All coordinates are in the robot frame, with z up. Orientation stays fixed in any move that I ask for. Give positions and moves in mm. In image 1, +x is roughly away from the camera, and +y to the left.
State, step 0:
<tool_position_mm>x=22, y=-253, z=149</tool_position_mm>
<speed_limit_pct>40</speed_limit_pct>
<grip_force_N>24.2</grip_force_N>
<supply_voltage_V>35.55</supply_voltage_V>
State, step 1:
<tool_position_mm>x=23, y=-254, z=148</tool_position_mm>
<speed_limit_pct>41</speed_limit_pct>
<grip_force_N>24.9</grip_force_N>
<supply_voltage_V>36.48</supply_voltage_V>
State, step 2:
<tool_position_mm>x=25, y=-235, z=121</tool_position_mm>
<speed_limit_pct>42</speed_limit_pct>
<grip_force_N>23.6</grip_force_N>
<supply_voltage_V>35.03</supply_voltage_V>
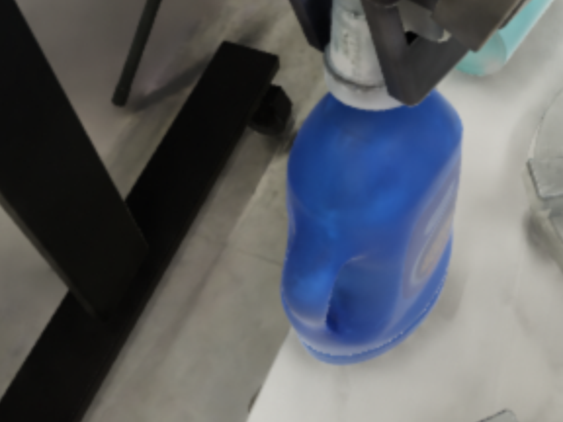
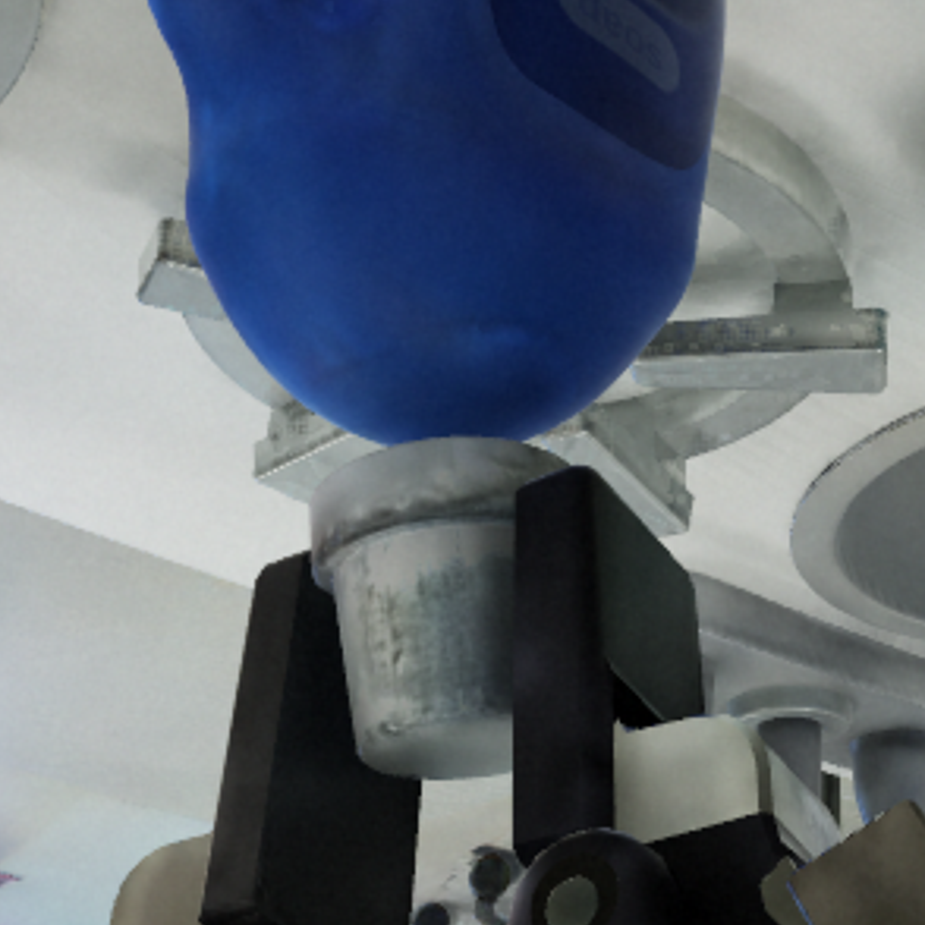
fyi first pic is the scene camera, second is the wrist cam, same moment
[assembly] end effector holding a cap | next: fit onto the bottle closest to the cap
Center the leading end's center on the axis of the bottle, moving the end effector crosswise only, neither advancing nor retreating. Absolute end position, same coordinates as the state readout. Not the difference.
x=20, y=-233, z=121
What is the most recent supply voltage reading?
35.03 V
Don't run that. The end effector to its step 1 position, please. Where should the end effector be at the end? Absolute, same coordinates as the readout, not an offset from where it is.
x=23, y=-254, z=148
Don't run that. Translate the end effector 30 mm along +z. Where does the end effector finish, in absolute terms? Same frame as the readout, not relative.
x=25, y=-235, z=151
